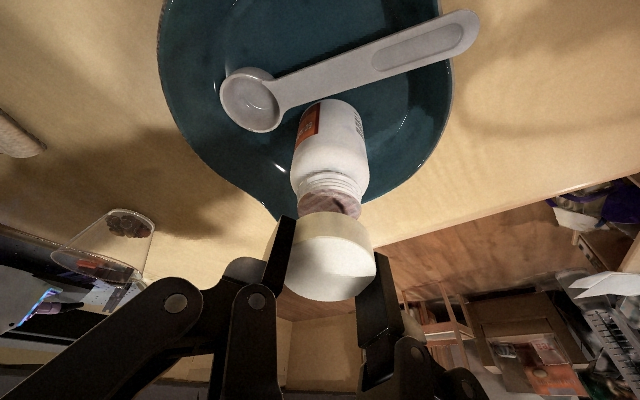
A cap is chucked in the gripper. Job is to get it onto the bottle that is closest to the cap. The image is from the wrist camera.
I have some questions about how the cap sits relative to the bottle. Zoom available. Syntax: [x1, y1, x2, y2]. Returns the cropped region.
[250, 160, 410, 320]
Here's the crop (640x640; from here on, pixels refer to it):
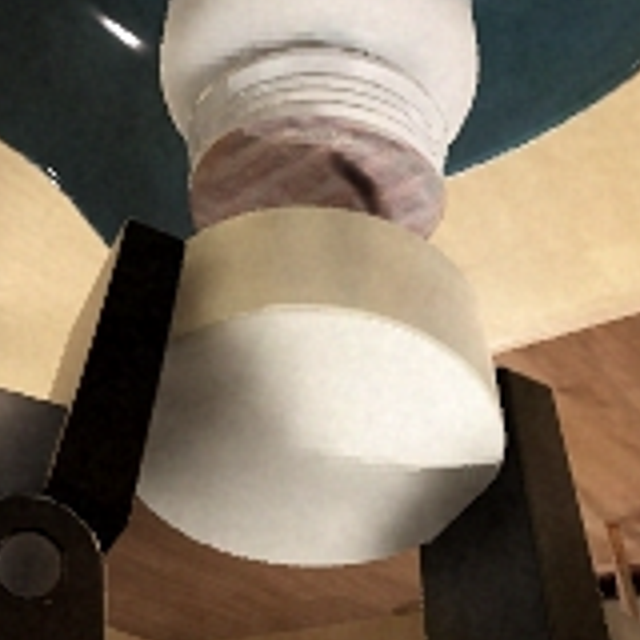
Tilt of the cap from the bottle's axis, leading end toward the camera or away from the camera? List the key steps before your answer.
If it were straight, the cap would be seen about 61° from end-on
It's seen about 45° from end-on
Its back end leans 61 - 45 = 16° toward the camera, so its leading end points away from the camera
=> Away
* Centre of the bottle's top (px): (312, 210)
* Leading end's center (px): (308, 344)
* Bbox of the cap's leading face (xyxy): [135, 204, 486, 458]
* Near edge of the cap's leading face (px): (312, 204)
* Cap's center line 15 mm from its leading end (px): (305, 441)
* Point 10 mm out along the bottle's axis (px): (310, 269)
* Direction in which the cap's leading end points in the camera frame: [0.05, -0.56, 0.83]
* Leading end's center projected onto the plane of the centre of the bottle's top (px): (311, 208)
